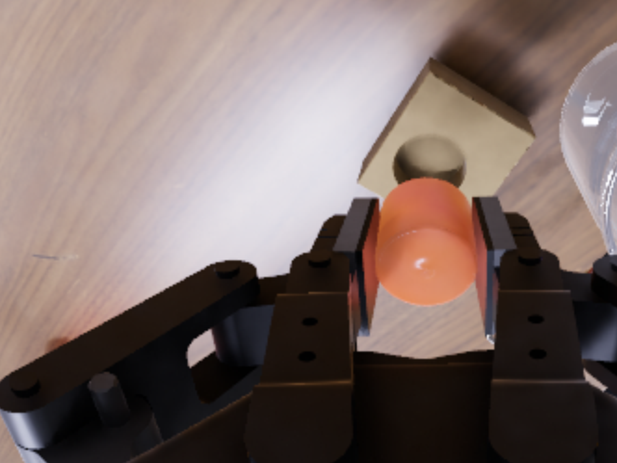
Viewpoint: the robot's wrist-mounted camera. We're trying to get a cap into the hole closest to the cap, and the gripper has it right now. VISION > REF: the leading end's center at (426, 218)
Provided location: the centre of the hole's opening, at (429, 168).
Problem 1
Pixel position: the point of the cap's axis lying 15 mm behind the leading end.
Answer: (426, 247)

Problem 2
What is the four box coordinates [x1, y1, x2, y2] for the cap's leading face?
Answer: [380, 177, 472, 255]

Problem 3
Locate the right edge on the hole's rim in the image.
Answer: (466, 169)

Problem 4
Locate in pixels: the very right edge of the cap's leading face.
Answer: (472, 219)

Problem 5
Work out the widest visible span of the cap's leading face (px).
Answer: 92

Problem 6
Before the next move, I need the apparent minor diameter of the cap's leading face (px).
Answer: 78

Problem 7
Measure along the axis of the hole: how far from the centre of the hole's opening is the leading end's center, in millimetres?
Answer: 51.5 mm

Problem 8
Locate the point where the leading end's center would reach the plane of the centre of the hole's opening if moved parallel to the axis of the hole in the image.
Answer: (428, 149)

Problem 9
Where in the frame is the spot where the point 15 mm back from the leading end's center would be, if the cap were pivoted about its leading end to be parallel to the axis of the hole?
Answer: (425, 246)

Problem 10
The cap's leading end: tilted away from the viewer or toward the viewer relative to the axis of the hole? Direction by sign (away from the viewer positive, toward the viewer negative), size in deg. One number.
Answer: -1

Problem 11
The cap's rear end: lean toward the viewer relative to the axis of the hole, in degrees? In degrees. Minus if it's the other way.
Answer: -1

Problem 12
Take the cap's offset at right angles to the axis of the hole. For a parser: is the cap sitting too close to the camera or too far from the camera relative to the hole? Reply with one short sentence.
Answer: It is too close to the camera.

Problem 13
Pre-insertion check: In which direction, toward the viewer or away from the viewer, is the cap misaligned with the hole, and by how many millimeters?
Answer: Toward the viewer, 8.0 mm
